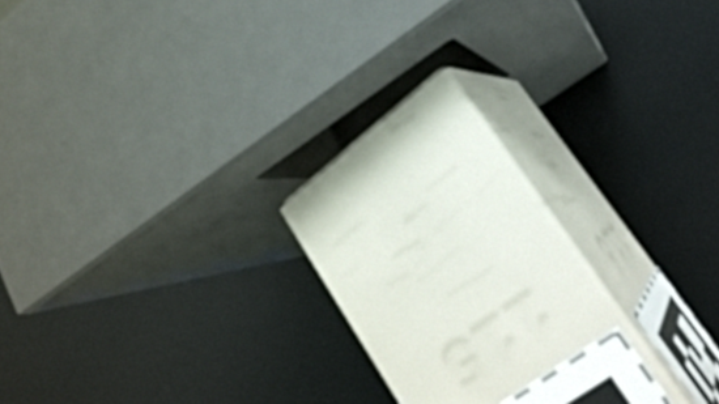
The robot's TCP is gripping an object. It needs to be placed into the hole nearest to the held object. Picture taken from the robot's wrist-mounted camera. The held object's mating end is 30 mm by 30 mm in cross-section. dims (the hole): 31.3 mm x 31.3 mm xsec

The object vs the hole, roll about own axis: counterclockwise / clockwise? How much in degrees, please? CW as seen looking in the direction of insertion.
counterclockwise, 6°

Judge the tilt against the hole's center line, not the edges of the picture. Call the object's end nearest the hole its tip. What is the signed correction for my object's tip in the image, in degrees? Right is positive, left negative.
4°

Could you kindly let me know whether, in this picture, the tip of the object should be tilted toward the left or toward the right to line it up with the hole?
The tip should be tilted toward the right.

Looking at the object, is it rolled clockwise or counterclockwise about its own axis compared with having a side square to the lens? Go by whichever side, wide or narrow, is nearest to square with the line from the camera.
counterclockwise

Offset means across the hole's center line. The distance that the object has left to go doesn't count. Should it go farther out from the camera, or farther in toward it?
Farther in toward the camera, 1.1 mm.

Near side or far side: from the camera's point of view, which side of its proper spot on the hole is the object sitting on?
Far side

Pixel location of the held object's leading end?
[407, 136]

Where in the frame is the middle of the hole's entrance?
[397, 120]

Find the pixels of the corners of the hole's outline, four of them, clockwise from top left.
[253, 179], [452, 37], [511, 74], [359, 178]

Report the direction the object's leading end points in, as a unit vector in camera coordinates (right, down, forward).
[-0.57, -0.80, 0.21]

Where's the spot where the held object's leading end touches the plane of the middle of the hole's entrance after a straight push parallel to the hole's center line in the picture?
[399, 122]

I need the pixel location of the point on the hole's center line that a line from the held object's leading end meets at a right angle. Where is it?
[406, 134]

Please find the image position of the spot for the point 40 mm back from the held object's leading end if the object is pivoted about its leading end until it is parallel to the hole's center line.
[556, 388]
